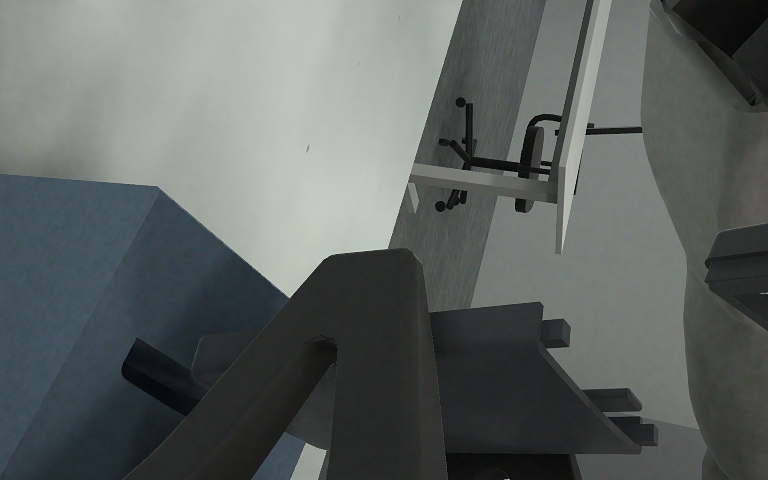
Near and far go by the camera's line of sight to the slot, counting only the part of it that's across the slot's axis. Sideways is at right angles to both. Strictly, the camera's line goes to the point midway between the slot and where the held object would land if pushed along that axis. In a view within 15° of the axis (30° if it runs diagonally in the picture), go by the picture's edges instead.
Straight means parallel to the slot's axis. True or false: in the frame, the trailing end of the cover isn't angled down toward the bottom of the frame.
True
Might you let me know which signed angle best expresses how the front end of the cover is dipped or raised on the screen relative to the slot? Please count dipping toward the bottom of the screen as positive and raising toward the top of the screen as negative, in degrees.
+12.9°
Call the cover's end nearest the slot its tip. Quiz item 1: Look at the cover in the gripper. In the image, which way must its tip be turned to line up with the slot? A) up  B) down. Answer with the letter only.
A
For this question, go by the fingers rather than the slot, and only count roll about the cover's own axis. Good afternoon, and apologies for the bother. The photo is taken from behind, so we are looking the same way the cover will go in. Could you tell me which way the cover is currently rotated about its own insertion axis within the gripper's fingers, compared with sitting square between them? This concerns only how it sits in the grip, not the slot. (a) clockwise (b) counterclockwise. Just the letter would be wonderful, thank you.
b
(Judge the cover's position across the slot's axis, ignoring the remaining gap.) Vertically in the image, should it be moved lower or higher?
Lower
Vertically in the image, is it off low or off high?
High
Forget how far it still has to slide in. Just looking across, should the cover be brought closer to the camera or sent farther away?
closer
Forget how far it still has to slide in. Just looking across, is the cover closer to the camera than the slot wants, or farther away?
farther away
